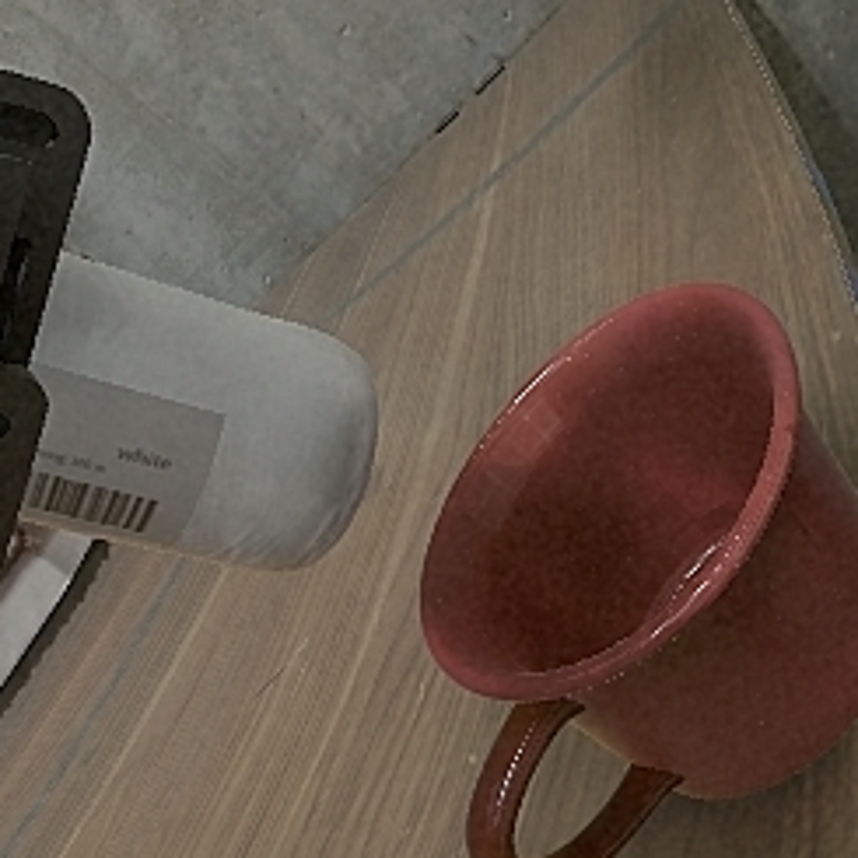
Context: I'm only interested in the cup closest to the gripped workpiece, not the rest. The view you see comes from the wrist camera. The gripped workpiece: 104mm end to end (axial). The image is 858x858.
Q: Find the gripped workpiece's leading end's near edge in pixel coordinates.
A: (369, 500)
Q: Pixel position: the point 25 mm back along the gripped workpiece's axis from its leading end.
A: (221, 435)
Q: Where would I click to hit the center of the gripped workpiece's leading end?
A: (335, 463)
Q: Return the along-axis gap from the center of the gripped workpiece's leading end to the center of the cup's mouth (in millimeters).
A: 36.2
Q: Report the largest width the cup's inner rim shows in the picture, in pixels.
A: 450
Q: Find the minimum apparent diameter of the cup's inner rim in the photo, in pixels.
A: 249
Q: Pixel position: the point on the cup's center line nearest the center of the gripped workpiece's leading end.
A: (467, 360)
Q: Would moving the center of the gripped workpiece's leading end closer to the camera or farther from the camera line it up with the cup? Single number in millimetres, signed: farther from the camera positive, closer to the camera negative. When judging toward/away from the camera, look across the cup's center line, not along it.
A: -18.7
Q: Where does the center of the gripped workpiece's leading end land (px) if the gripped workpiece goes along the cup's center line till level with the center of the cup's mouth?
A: (452, 557)
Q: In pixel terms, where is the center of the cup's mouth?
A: (586, 470)
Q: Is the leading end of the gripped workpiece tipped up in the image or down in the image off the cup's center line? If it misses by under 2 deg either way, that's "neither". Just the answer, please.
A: Up
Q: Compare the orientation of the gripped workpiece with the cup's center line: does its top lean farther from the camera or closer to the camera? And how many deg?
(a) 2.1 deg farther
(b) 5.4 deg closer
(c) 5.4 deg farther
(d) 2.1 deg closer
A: b
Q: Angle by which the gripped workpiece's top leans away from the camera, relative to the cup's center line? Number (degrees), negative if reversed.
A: -5.4
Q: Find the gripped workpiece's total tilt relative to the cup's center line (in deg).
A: 22.6
